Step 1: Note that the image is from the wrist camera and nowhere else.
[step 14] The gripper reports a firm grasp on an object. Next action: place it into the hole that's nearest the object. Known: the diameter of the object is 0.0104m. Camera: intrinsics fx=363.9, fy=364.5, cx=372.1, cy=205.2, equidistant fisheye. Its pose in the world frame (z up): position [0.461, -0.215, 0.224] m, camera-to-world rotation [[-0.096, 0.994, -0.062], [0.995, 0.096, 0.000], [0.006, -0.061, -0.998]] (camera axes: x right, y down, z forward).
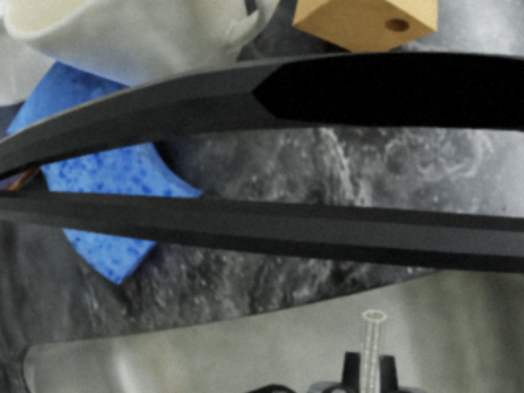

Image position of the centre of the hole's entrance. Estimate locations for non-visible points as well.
x=396, y=25

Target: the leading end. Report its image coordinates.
x=374, y=315

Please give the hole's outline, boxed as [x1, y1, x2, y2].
[384, 18, 409, 31]

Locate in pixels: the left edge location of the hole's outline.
x=384, y=24

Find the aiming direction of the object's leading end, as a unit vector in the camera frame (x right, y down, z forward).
[0.08, -0.98, -0.18]

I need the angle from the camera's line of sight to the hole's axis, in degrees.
58°

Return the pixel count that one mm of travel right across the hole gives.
2.3

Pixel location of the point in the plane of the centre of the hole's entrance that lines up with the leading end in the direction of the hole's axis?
x=397, y=30

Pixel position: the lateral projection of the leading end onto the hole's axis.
x=373, y=317

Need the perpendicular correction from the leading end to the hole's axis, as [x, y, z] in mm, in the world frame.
[0.0, -0.6, 4.2]

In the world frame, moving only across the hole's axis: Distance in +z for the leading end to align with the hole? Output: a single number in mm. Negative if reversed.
4

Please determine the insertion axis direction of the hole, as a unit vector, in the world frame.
[-1.00, -0.01, 0.00]

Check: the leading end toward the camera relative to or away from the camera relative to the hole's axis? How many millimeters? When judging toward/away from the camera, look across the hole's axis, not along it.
Away, 4 mm

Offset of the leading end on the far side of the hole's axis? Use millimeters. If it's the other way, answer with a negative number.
4

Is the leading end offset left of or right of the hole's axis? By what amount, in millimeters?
0 mm

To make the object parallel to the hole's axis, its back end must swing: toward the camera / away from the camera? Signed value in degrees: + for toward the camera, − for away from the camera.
14

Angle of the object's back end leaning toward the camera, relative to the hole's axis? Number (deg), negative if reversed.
-14
